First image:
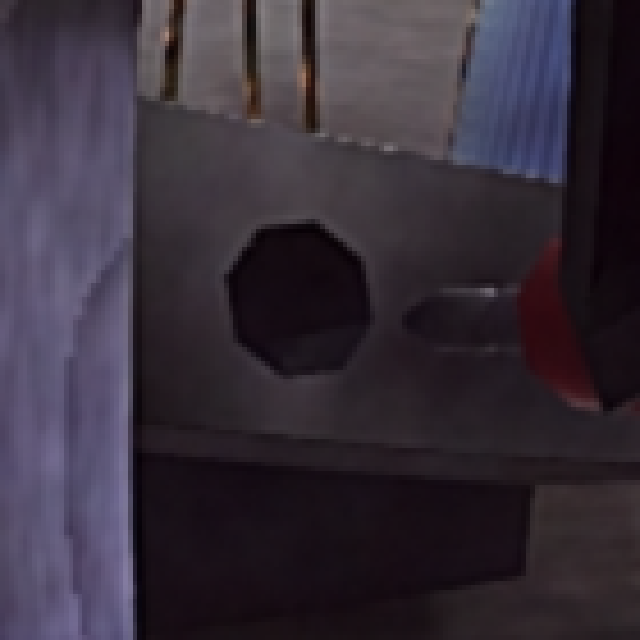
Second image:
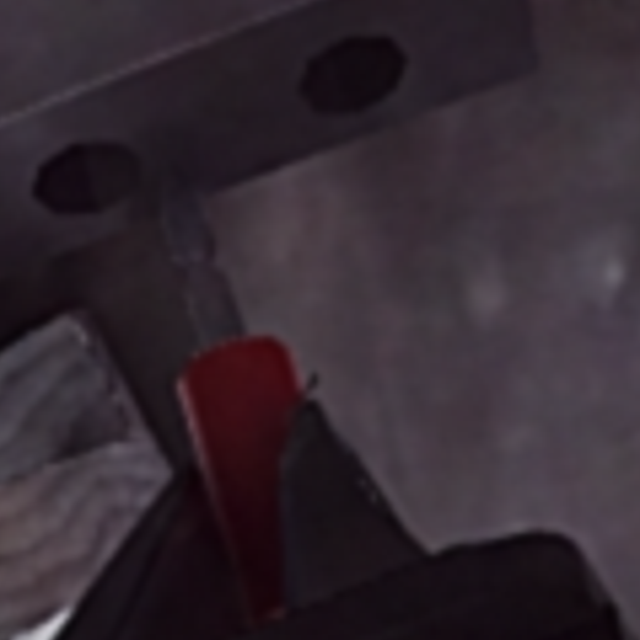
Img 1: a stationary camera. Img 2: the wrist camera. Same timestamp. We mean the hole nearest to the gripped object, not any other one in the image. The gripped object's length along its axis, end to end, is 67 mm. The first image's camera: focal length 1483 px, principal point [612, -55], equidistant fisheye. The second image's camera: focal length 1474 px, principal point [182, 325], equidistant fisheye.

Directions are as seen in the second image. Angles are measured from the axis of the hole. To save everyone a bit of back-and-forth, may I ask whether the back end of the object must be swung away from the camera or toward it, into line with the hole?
Toward

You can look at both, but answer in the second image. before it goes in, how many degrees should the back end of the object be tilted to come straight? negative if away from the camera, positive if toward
+5.7°

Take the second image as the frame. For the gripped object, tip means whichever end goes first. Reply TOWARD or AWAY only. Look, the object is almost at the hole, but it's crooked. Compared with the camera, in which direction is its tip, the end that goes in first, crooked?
TOWARD

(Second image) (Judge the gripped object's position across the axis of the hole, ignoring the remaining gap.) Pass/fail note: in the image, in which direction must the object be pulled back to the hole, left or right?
Left
